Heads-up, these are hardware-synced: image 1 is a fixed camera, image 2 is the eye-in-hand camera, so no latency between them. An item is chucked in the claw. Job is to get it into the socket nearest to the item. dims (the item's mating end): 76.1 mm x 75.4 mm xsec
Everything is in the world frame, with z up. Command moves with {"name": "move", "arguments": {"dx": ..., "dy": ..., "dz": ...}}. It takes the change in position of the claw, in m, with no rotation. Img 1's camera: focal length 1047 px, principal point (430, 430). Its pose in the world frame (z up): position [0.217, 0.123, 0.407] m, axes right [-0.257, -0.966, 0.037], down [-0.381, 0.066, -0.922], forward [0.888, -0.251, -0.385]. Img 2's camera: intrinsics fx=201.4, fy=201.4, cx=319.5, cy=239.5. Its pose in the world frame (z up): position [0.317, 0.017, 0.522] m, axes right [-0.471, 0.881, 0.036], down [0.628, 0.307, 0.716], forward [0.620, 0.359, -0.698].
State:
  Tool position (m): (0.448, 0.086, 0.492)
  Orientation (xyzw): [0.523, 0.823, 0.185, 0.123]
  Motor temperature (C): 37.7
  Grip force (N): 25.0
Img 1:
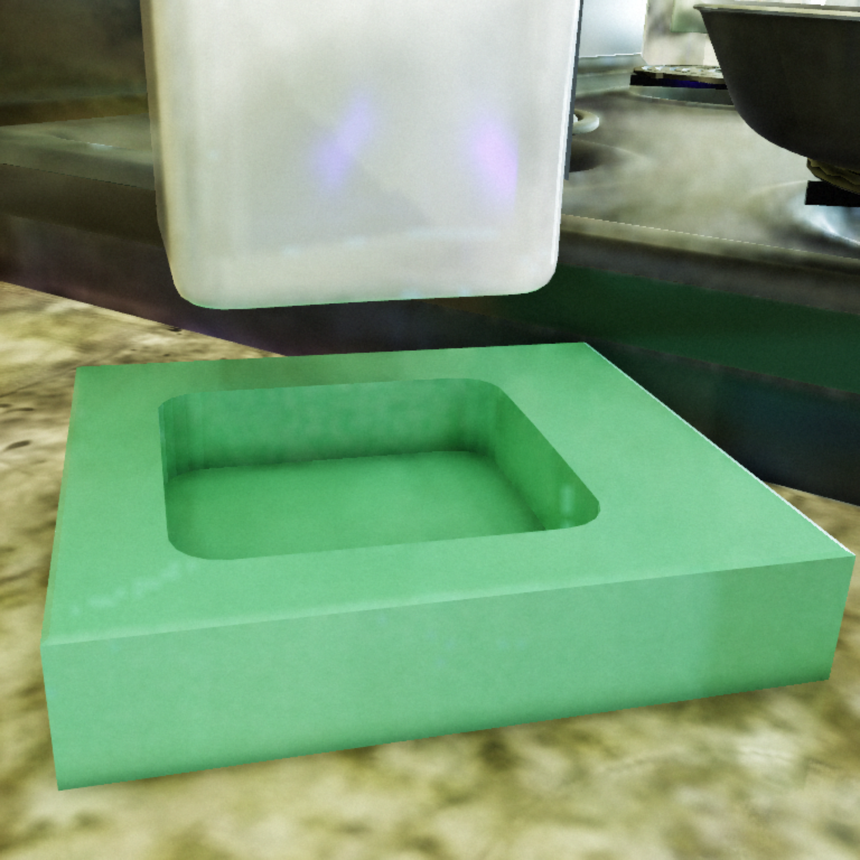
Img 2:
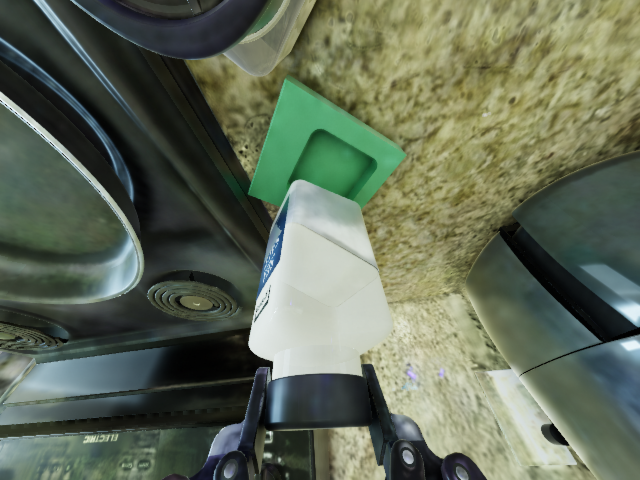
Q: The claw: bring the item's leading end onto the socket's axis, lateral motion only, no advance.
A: {"name": "move", "arguments": {"dx": -0.035, "dy": 0.002, "dz": 0.000}}
